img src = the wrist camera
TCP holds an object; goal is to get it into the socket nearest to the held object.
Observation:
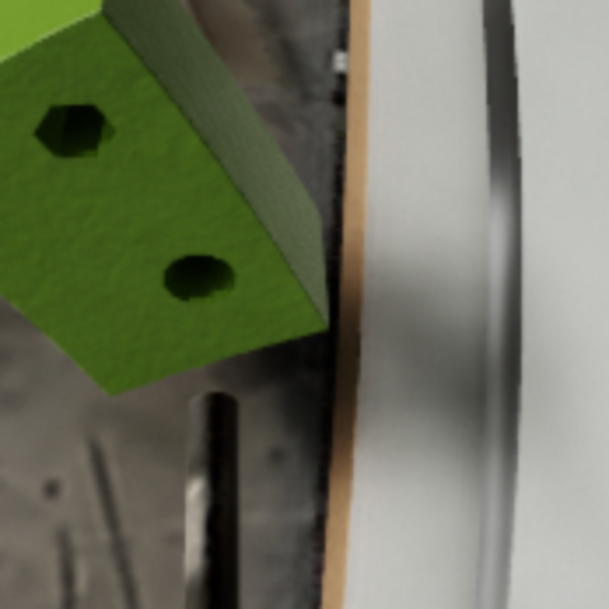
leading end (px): (213, 406)
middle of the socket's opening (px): (199, 279)
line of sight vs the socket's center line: 41 degrees
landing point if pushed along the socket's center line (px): (216, 308)

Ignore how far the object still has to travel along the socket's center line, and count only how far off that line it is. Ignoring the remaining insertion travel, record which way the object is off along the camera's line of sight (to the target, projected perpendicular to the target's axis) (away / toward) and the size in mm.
Away, 6.2 mm

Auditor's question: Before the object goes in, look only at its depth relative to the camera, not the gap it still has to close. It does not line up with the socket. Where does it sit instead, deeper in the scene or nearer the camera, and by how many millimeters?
Deeper in the scene, 6.2 mm

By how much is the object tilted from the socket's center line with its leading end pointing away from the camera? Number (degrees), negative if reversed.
-2

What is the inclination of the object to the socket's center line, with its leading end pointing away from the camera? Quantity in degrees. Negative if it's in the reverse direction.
-2

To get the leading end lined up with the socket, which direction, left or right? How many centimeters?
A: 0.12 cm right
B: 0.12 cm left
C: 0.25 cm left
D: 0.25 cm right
C
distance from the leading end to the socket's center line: 0.67 cm
